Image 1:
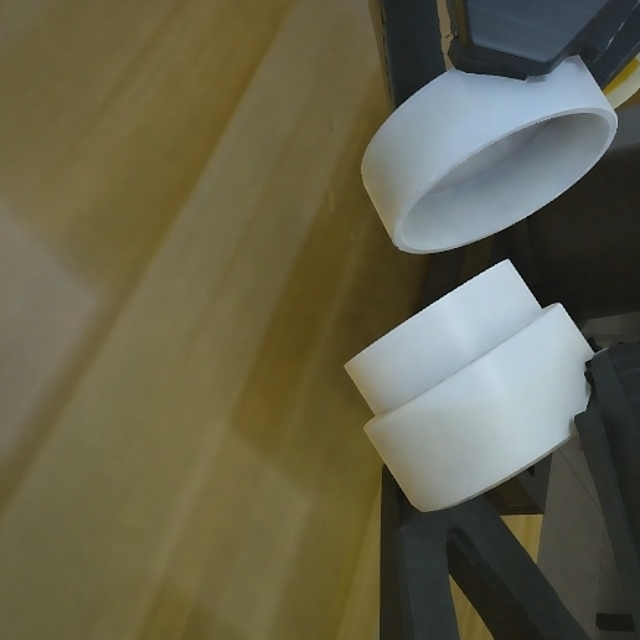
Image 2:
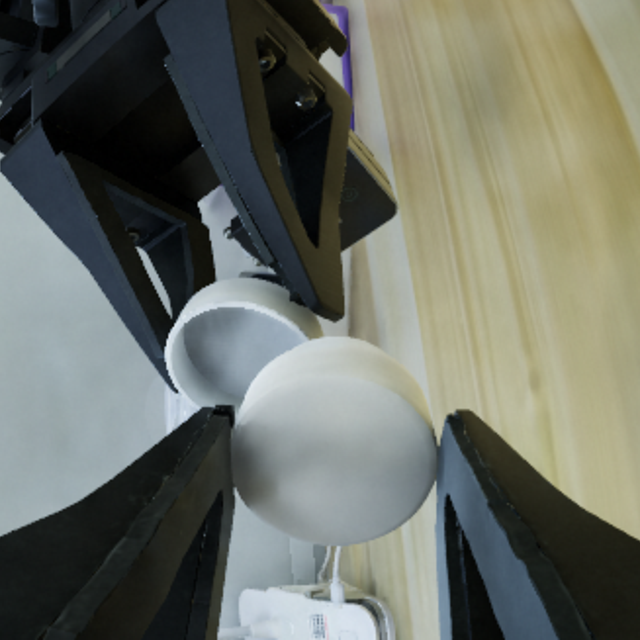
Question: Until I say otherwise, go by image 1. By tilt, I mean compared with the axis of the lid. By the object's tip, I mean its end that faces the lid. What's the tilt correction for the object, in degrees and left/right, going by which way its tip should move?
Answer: 6° right

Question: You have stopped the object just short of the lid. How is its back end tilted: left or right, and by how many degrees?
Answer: Right, 6°

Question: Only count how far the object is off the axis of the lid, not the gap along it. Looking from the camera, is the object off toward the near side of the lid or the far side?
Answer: Far side

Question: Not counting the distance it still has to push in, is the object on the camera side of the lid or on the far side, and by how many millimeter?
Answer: On the far side, 9 mm.

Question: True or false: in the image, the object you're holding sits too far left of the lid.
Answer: True

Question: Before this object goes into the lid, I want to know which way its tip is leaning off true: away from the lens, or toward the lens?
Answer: Toward the lens
